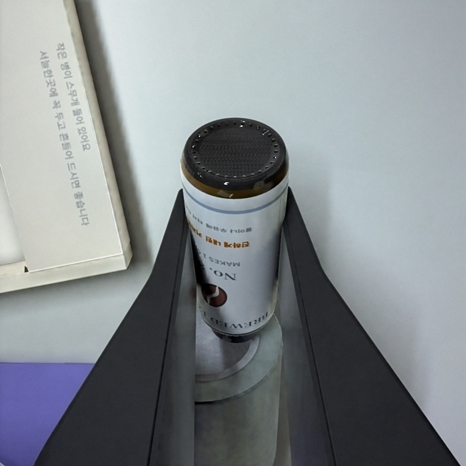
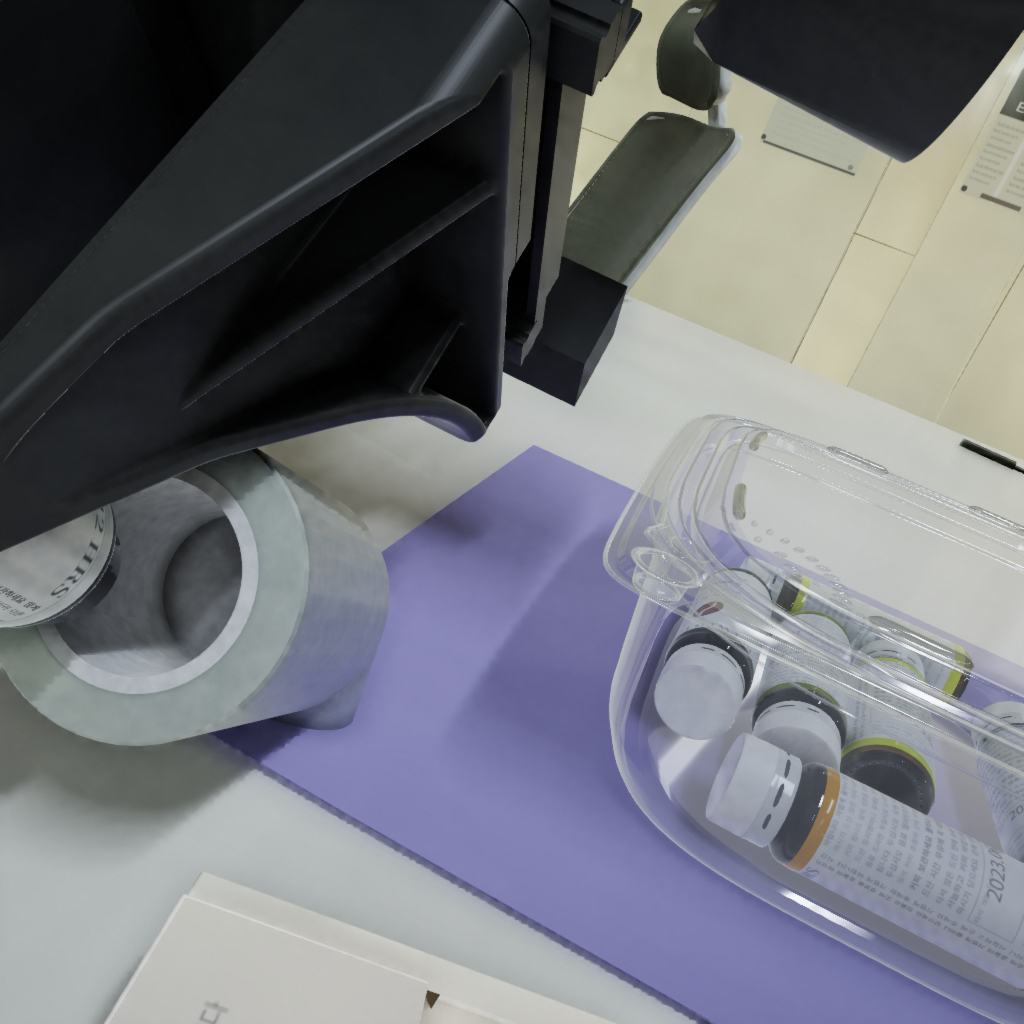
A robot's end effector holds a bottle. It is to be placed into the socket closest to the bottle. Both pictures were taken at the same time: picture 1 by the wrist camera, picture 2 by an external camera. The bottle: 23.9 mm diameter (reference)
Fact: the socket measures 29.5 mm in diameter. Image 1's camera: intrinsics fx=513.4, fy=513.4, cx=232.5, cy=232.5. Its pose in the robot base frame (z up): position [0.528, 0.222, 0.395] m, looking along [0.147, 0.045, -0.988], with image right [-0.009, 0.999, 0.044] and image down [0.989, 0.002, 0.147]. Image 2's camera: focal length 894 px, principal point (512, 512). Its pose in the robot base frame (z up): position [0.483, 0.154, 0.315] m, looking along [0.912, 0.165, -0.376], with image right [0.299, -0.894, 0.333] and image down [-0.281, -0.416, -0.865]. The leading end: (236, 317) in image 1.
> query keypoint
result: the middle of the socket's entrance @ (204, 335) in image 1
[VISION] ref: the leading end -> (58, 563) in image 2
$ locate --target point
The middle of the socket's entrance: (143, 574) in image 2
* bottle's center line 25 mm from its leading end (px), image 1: (236, 272)
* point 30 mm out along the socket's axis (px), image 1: (199, 263)
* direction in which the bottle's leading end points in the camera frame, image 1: [0.01, 0.64, 0.77]
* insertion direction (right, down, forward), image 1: [0.02, 0.80, 0.61]
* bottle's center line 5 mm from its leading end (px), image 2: (42, 552)
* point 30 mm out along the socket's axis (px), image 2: (19, 553)
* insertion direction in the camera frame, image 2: [0.06, 0.15, 0.99]
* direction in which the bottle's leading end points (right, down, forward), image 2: [-0.04, 0.35, 0.94]
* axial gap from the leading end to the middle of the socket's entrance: 4 mm
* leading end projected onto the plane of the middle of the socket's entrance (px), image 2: (72, 565)
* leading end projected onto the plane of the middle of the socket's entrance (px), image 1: (236, 326)
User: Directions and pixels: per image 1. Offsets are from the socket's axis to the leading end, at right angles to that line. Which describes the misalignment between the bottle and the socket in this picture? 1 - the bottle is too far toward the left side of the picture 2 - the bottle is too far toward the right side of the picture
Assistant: 2
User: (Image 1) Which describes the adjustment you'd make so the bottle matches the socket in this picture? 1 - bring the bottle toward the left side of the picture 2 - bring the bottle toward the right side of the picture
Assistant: 1
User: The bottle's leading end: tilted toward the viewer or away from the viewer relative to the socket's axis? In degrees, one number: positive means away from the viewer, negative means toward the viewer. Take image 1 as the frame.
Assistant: 13
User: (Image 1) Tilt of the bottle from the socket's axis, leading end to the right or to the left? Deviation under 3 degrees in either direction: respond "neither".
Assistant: neither
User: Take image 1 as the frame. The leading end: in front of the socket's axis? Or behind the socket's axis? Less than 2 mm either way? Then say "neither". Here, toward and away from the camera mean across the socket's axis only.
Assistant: behind
